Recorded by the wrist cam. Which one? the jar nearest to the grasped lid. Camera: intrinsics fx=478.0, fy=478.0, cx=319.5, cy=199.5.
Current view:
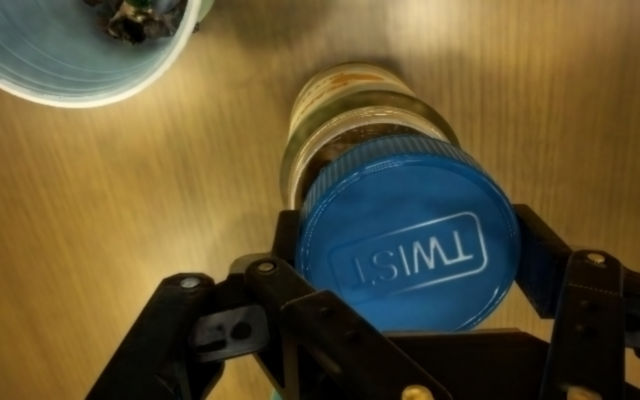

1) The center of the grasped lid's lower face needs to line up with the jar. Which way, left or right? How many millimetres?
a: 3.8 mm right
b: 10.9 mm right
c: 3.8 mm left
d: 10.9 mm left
c
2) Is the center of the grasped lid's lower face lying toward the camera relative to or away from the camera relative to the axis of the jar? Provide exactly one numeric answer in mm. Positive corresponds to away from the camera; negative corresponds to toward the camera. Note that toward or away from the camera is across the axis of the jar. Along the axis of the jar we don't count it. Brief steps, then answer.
Leading end at (399, 233), jar at (379, 206)
Gap along the axis ≈ 5.6 mm
Pushed straight on, it lands at (397, 226)
Its miss has a component of 24.8 px away from the camera
Scale that way ≈ 2.48 px/mm
Offset = 24.8 / 2.48 = 10.0 mm
So: 10.0
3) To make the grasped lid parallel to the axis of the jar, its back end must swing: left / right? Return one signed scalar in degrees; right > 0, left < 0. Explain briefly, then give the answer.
Leading end at (399, 233)
10 mm back along its center line: (404, 247)
If it were straight, that would be at (404, 247)
The difference has a component of 0.4 px left
At about 3.0 px/mm, that's 0.4 / 3.0 = 0.1 mm
Its back end leans asin(0.1 / 10) = 1° that way, so its leading end points right
So: 1
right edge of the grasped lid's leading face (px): (500, 201)
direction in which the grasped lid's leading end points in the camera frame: [0.01, -0.38, 0.92]
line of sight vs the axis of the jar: 25 degrees
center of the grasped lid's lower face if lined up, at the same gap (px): (381, 213)
